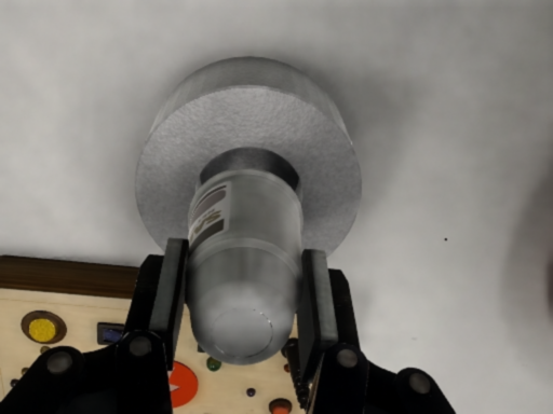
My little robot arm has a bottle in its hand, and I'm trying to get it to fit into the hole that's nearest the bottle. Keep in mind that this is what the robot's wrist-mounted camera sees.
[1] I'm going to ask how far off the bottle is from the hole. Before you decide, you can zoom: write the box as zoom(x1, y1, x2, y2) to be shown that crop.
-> zoom(40, 74, 380, 414)
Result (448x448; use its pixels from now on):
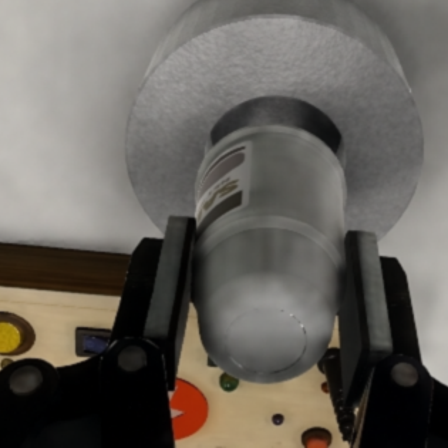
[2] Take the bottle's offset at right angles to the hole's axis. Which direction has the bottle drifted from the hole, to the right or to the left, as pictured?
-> It has drifted to the left.
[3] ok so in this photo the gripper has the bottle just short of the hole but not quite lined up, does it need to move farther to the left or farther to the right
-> farther to the right
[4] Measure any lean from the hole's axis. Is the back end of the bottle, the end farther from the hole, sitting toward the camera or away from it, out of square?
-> Toward the camera
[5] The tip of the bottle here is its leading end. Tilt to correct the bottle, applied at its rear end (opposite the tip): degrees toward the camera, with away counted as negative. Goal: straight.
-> -5°
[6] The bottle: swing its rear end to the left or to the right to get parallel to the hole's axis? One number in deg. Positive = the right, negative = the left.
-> -1
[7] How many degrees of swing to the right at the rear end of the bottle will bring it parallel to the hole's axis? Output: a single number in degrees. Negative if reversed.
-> -1
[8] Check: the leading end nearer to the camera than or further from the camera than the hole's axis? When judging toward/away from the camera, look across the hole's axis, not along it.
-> Nearer
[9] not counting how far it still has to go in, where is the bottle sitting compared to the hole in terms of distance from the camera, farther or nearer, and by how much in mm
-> nearer, 2.1 mm
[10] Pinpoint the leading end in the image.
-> (271, 192)
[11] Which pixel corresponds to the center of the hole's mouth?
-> (275, 160)
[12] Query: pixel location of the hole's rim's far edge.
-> (273, 219)
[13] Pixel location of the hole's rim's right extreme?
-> (345, 162)
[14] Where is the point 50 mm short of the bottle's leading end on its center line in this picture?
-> (270, 287)
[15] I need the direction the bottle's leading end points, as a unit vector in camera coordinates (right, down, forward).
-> [-0.05, -0.42, 0.90]
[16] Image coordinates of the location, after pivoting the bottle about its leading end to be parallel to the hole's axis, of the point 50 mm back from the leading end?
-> (267, 301)
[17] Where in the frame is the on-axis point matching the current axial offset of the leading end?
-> (274, 198)
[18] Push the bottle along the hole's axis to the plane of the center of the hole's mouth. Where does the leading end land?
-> (272, 155)
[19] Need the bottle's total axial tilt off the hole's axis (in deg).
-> 5°
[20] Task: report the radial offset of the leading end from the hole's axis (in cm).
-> 0.24 cm
